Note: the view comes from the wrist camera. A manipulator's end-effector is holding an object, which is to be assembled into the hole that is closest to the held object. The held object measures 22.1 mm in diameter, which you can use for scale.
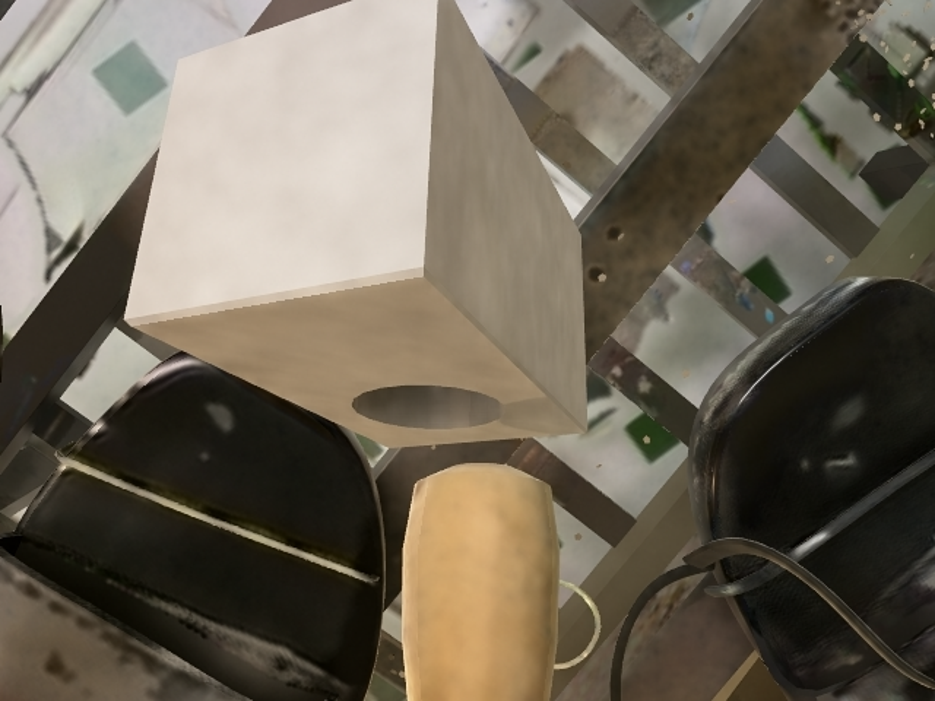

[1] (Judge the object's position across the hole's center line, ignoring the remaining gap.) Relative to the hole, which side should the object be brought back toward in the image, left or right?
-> Left
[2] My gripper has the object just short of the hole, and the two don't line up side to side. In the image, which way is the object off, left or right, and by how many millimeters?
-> Right, 8.6 mm
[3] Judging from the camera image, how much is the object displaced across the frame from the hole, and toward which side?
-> 8.6 mm toward the right
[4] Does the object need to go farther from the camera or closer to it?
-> Farther from the camera, by 3.0 mm.
